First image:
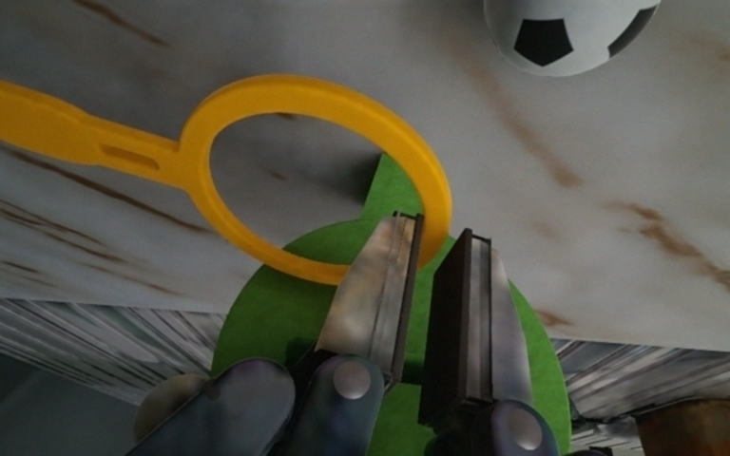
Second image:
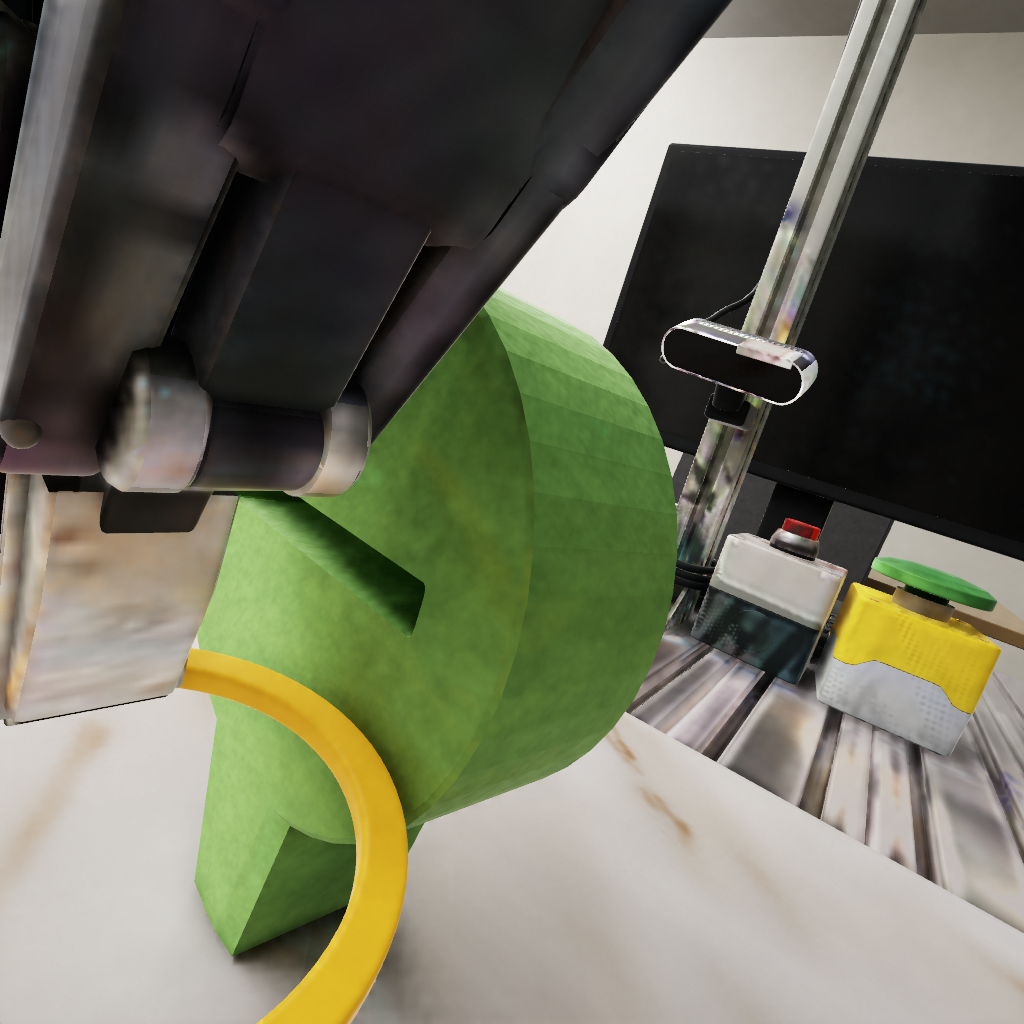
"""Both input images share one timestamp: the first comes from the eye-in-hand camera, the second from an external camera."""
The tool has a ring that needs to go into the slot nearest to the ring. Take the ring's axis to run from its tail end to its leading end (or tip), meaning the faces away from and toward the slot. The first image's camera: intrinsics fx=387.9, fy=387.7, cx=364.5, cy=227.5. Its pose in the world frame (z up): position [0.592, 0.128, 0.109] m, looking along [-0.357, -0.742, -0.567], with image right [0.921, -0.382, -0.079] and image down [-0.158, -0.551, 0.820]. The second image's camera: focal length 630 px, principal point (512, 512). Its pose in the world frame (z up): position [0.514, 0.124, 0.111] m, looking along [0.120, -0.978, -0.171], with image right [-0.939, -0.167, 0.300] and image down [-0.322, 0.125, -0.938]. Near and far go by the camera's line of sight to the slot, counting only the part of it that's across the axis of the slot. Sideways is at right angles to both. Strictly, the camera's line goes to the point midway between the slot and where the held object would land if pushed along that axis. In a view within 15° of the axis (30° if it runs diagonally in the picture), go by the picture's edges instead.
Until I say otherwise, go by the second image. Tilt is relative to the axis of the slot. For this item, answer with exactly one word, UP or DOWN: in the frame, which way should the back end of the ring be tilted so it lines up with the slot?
UP

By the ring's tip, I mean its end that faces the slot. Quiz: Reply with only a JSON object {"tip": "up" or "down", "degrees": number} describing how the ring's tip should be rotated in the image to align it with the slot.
{"tip": "down", "degrees": 3}

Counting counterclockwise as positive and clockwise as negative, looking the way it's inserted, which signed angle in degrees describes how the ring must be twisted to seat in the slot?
8°

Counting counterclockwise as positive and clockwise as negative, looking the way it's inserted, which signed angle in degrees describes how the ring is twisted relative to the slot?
-8°

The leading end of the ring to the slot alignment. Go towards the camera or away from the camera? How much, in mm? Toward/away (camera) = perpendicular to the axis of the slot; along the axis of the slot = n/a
away, 15.7 mm

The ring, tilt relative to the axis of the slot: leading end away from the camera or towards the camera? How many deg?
towards, 1 degree

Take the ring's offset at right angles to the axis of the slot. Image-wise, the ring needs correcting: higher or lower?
Higher
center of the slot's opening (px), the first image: (402, 367)
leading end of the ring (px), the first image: (303, 273)
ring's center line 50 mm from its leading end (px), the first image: (323, 141)
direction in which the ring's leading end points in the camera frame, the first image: [-0.20, 0.59, 0.78]
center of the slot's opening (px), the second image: (310, 531)
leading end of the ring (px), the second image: (369, 753)
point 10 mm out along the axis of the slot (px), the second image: (252, 527)
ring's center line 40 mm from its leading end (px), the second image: (17, 862)
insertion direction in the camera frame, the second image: [0.67, 0.08, 0.74]
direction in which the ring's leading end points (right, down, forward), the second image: [0.68, 0.02, 0.73]
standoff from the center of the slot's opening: 0.5 mm
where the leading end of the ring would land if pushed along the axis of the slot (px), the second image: (372, 753)
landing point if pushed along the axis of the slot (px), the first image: (303, 274)
